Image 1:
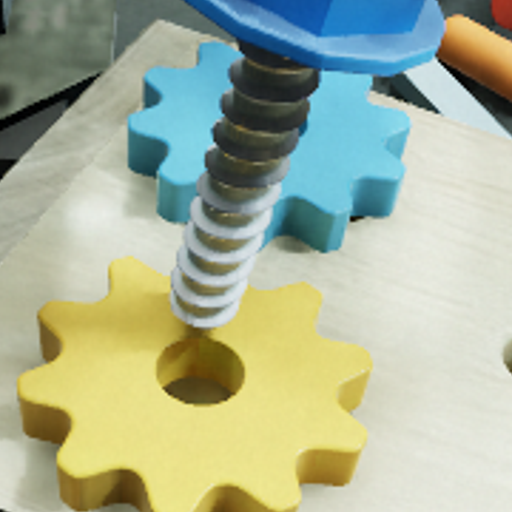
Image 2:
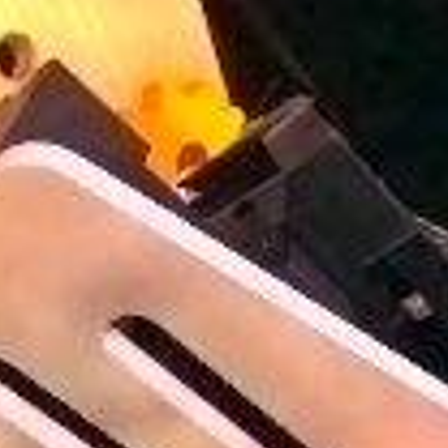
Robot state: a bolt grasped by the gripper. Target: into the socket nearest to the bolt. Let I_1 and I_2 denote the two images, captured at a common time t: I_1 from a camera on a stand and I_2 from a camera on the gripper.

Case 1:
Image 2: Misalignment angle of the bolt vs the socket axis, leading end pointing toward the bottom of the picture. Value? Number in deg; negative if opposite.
3

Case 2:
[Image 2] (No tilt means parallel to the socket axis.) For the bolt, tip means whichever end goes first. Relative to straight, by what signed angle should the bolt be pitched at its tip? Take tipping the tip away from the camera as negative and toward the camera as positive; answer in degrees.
+11°

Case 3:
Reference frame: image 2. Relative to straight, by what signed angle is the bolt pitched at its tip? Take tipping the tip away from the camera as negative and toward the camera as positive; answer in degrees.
-11°

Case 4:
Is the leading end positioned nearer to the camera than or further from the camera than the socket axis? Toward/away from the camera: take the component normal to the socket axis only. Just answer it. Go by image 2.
nearer

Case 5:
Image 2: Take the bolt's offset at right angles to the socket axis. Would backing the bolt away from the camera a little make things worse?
No

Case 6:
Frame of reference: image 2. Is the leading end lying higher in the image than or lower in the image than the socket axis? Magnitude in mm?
lower, 6.9 mm

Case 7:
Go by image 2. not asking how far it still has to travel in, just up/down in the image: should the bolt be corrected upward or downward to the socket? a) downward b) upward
b
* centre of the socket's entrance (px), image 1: (200, 370)
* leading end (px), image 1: (200, 307)
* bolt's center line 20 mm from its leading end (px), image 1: (236, 195)
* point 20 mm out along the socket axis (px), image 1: (210, 269)
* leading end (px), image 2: (188, 187)
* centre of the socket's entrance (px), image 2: (193, 164)
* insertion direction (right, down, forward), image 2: [-0.76, 0.03, 0.65]
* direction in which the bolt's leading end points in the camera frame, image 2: [-0.62, 0.10, 0.78]
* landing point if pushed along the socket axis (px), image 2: (179, 187)
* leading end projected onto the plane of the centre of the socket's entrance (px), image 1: (198, 326)

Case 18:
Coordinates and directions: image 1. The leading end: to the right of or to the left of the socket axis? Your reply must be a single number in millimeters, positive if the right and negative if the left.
-0.9

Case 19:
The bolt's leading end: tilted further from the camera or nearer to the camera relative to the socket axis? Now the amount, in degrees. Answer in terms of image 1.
nearer, 5 degrees

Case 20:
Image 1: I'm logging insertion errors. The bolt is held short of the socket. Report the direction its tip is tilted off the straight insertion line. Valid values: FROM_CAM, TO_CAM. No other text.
TO_CAM
